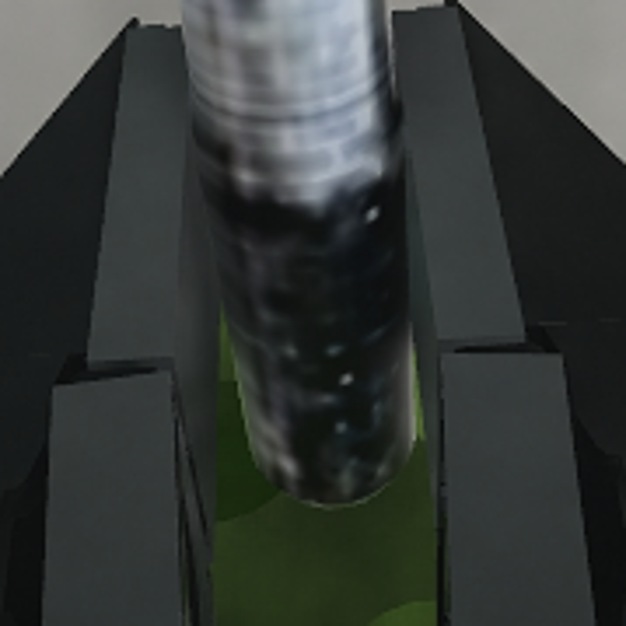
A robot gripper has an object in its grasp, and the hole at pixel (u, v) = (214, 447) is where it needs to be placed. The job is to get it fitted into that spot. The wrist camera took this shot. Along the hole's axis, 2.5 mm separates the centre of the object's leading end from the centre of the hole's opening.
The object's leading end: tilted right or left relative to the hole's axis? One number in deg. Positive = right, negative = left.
-1
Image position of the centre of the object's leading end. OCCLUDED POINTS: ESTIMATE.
[334, 455]
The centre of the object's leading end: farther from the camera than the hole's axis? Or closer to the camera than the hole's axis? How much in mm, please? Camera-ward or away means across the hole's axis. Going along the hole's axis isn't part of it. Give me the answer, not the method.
Closer, 6 mm
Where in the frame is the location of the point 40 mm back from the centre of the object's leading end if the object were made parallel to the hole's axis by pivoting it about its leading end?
[295, 136]
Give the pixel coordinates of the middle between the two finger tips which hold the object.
[301, 131]
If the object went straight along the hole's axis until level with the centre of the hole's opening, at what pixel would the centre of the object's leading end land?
[336, 472]
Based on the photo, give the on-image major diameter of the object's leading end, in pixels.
146 px
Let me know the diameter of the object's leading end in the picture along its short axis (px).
115 px
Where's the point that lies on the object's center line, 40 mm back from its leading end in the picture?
[298, 129]
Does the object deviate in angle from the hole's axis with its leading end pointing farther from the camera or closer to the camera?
Closer
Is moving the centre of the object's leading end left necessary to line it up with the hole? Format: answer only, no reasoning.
Yes
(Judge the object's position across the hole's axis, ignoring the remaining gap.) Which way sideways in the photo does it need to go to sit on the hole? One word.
left
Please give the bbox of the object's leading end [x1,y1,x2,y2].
[261, 399, 407, 516]
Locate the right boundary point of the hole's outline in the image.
[302, 431]
